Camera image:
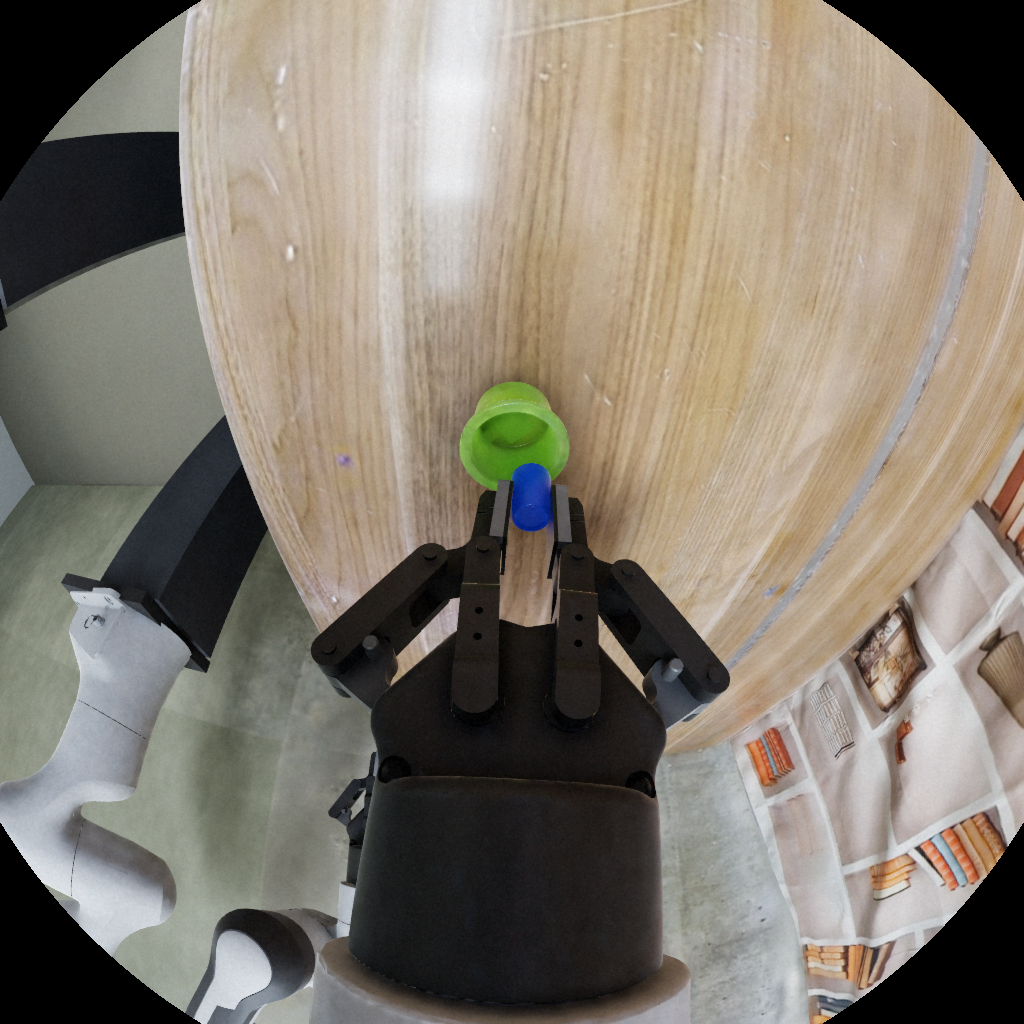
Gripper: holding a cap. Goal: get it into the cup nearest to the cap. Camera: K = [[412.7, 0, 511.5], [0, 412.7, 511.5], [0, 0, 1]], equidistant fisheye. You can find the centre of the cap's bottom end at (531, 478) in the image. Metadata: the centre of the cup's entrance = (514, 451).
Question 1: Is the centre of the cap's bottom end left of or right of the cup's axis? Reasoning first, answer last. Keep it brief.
Leading end at (531, 478), cup at (514, 451)
Gap along the axis ≈ 6.6 mm
Pushed straight in, it lands at (530, 470)
Its miss has a component of 14.3 px right
Scale that way ≈ 2.11 px/mm
Offset = 14.3 / 2.11 = 6.8 mm
Answer: Right
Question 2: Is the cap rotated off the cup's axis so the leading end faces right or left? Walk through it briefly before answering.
Leading end at (531, 478)
20 mm back along its center line: (530, 506)
If it were straight, that would be at (533, 507)
The difference has a component of 2.5 px left
At about 2.3 px/mm, that's 2.5 / 2.3 = 1.1 mm
Its back end leans asin(1.1 / 20) = 3° that way, so its leading end points right
Answer: Right
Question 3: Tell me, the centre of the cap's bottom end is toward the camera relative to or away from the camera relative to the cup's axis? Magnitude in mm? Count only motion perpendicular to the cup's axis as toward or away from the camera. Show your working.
Leading end at (531, 478), cup at (514, 451)
Gap along the axis ≈ 6.6 mm
Pushed straight in, it lands at (530, 470)
Its miss has a component of 19.6 px away from the camera
Scale that way ≈ 1.7 px/mm
Offset = 19.6 / 1.7 = 11.5 mm
Answer: 11.5 mm away
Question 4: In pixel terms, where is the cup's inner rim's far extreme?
(517, 486)
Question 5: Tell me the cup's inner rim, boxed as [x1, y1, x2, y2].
[469, 412, 559, 486]
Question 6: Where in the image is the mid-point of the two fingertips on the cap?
(530, 508)
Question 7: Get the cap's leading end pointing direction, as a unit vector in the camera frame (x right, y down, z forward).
[0.04, -0.66, 0.75]
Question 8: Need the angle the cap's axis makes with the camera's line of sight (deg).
37
